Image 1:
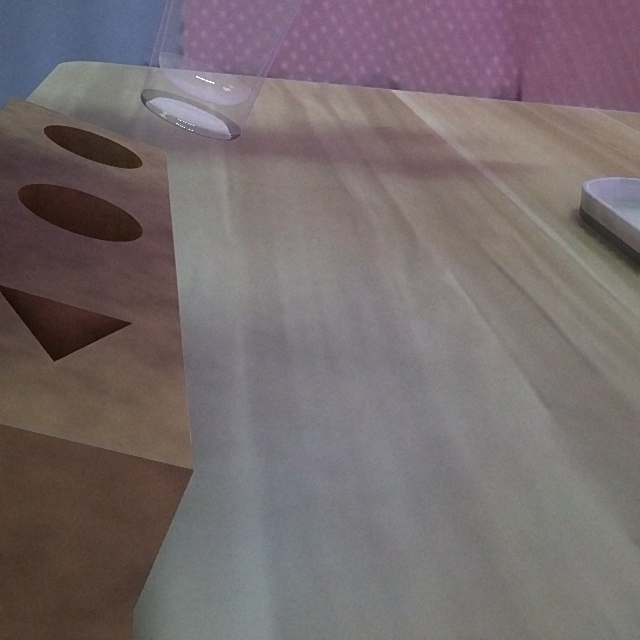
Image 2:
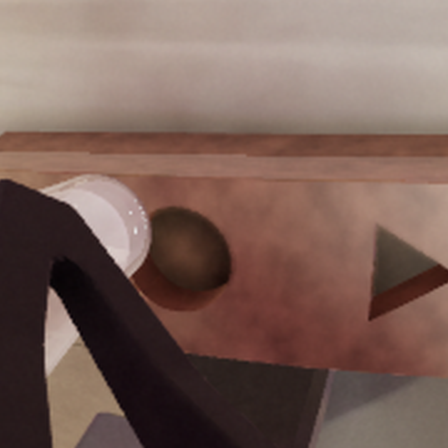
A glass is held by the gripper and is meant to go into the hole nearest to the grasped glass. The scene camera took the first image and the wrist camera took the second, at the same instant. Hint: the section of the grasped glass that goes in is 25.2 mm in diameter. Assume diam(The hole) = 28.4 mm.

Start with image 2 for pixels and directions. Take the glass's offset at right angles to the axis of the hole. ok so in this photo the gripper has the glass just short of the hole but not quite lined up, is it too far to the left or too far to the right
too far to the left
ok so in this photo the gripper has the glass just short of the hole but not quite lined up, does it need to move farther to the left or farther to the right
farther to the right
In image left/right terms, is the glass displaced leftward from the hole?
Yes
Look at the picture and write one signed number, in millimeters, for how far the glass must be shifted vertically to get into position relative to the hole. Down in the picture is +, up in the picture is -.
+15.5 mm
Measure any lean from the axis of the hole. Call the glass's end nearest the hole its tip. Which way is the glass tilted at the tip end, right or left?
Left
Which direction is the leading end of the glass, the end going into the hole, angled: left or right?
left
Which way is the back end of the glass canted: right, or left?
It's canted right.
